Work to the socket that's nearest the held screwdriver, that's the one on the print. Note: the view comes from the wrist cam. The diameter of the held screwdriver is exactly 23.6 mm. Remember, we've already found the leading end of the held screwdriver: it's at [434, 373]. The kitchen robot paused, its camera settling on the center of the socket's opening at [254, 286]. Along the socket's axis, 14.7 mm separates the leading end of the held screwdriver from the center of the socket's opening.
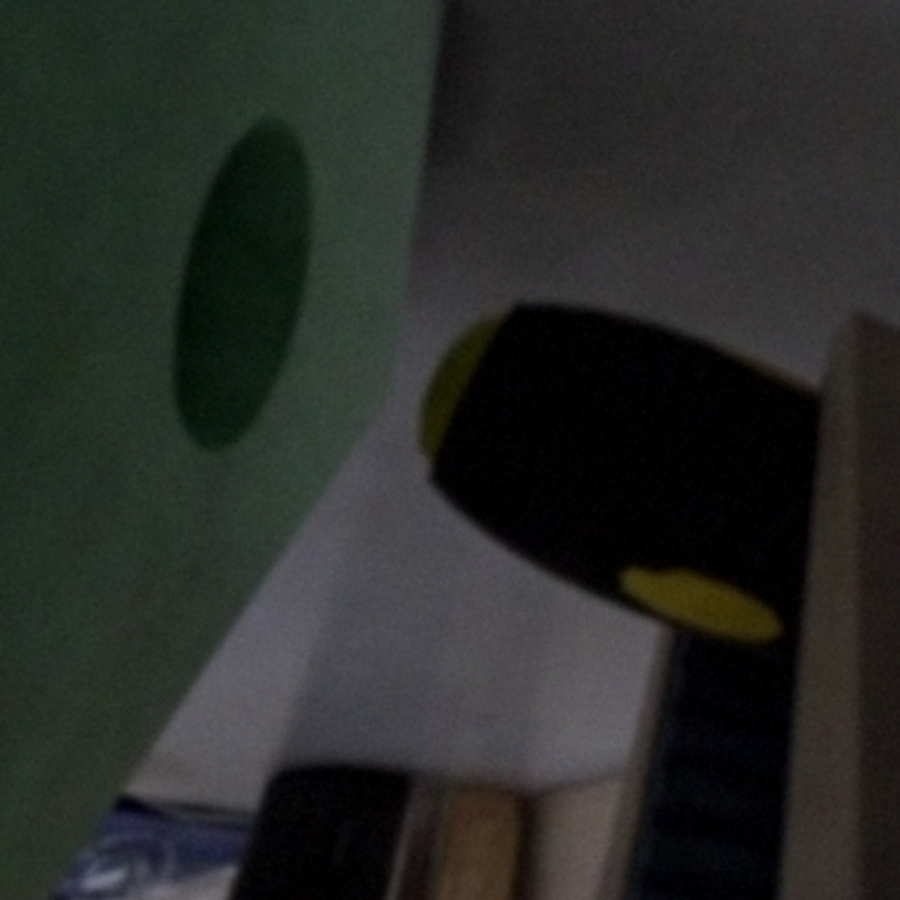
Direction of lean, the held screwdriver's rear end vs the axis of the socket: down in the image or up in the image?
down

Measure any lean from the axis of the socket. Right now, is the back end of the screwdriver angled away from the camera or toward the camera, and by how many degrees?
Toward the camera, 2 degrees

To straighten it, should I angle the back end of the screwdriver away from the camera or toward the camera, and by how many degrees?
Away from the camera, 2 degrees

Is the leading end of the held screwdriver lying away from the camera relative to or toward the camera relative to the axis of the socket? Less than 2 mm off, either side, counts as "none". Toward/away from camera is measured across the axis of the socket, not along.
toward

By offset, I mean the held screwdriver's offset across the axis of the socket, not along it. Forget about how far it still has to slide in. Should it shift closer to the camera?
No
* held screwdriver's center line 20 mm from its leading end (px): [664, 468]
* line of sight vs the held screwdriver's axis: 82 deg
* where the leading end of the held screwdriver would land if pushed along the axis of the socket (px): [224, 341]
